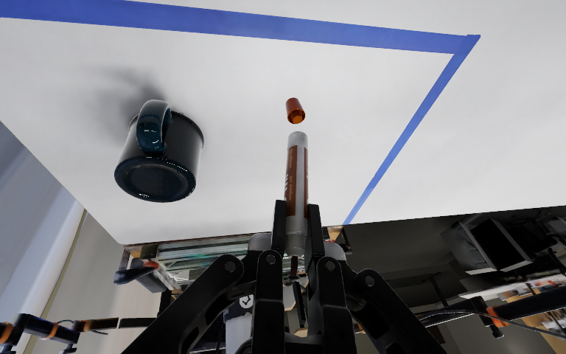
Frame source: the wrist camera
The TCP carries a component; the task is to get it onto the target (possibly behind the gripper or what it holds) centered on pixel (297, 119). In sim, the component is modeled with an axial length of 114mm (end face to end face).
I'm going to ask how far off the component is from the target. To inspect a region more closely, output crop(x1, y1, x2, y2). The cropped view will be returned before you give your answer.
crop(240, 90, 340, 190)
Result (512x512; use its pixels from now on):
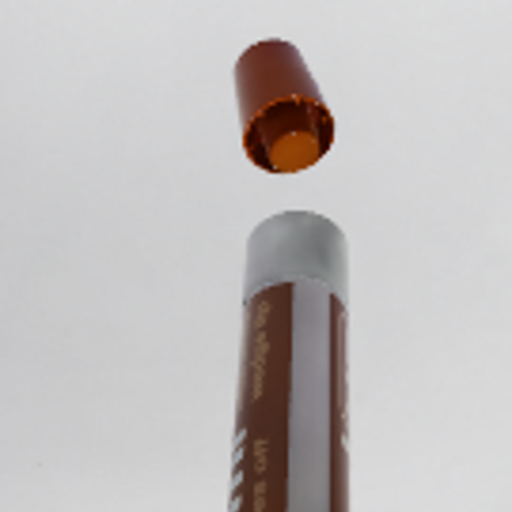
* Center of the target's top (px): (294, 153)
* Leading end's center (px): (297, 250)
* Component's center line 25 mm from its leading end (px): (294, 355)
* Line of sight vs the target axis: 38 deg
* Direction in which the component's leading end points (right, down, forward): [0.06, -0.77, 0.64]
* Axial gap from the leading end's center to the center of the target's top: 0.0318 m
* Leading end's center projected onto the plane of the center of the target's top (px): (263, 138)
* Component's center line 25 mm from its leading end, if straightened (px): (329, 354)
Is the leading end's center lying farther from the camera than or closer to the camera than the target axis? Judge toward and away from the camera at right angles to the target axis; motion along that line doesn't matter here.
Closer
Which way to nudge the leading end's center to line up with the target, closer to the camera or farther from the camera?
Farther
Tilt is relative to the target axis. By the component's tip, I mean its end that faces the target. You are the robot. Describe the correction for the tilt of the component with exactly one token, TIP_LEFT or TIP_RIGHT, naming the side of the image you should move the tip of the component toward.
TIP_LEFT
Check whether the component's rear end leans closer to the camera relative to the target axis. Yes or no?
Yes
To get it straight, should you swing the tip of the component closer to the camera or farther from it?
closer
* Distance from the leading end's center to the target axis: 0.0074 m
